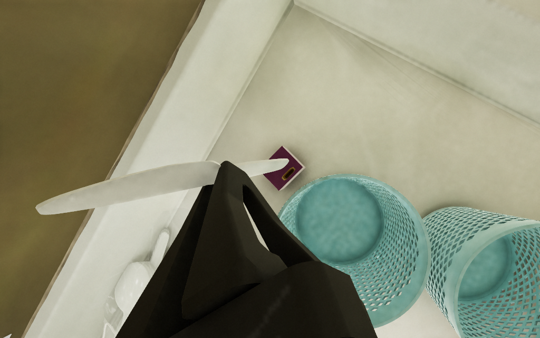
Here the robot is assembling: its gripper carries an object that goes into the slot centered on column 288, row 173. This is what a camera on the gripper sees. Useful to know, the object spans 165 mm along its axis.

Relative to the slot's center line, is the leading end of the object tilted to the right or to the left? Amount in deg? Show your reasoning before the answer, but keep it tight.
Leading end at (285, 163)
50 mm back along its center line: (255, 168)
If it were straight, that would be at (274, 162)
The difference has a component of 18.9 px to the left
At about 1.68 px/mm, that's 18.9 / 1.68 = 11.2 mm
Its rear end leans asin(11.2 / 50) = 13° that way, so its leading end points to the right
So: Right, 13°
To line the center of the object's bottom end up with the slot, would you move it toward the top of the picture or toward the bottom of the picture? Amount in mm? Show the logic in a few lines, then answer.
Leading end at (285, 163), slot at (288, 173)
Gap along the axis ≈ 35.1 mm
Pushed straight in, it lands at (290, 164)
Its miss has a component of 9.2 px toward the top of the picture
Scale that way ≈ 1.16 px/mm
Offset = 9.2 / 1.16 = 7.9 mm
So: Down, 7.9 mm
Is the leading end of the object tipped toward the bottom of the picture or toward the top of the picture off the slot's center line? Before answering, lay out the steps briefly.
Leading end at (285, 163)
50 mm back along its center line: (255, 168)
If it were straight, that would be at (274, 162)
The difference has a component of 5.9 px toward the bottom of the picture
At about 1.71 px/mm, that's 5.9 / 1.71 = 3.5 mm
Its rear end leans asin(3.5 / 50) = 4° that way, so its leading end points toward the top of the picture
So: Up
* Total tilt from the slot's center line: 14°
